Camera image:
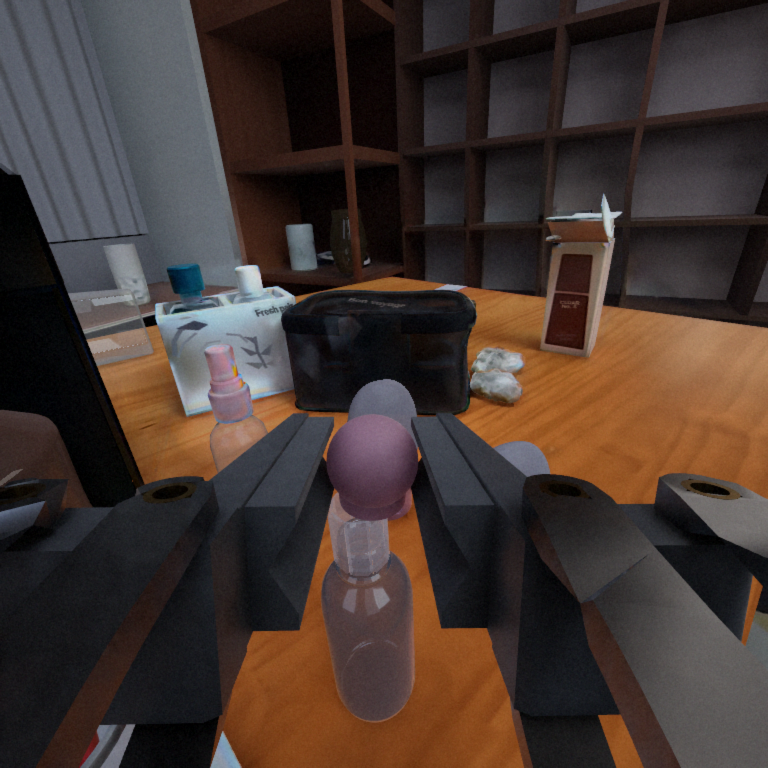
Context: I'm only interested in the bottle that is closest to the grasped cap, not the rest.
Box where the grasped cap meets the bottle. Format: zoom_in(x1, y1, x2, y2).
zoom_in(270, 410, 440, 580)
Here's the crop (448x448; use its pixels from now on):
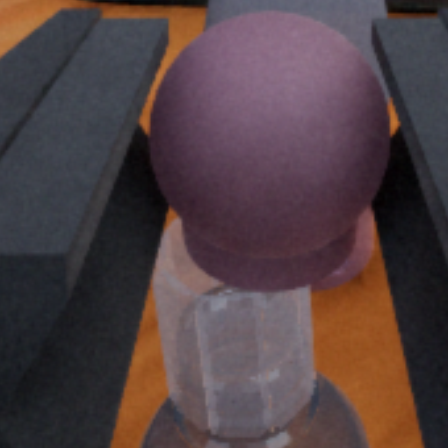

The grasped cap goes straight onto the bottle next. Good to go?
No. Tilt the grasped cap's rear end 4° left, pivoting on its bottom. Move the grasped cap 4.7 mm left and 3.2 mm farther from the camera. Then guide it straight on.
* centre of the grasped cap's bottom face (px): (270, 229)
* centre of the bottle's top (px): (229, 245)
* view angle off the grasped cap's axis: 49°
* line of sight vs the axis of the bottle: 48°
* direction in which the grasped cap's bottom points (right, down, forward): [-0.01, 0.91, 0.41]
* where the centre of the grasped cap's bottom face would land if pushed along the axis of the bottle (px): (272, 260)
